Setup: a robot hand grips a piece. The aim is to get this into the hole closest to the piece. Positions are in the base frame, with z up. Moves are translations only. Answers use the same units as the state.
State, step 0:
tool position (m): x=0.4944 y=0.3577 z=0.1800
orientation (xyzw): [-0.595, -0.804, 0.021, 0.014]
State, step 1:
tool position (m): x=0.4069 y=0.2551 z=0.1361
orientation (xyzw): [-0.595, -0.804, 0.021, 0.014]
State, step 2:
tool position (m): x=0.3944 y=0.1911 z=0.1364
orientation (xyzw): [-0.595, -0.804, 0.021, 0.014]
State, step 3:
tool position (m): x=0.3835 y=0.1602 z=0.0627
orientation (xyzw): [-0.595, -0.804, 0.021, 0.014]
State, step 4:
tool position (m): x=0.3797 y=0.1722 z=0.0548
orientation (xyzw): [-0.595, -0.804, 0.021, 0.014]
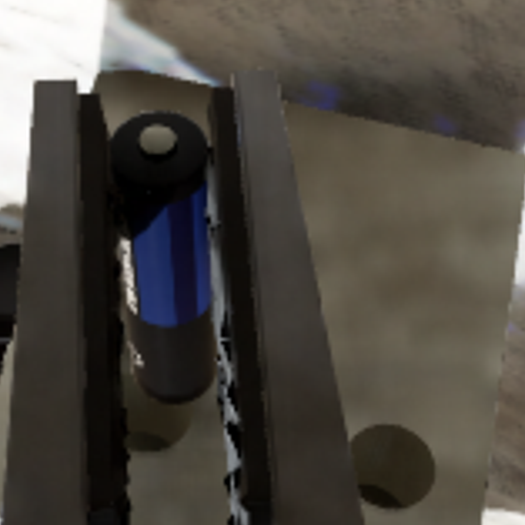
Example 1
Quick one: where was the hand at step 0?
x=0.4944 y=0.3577 z=0.1800
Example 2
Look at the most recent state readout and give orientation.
[-0.595, -0.804, 0.021, 0.014]
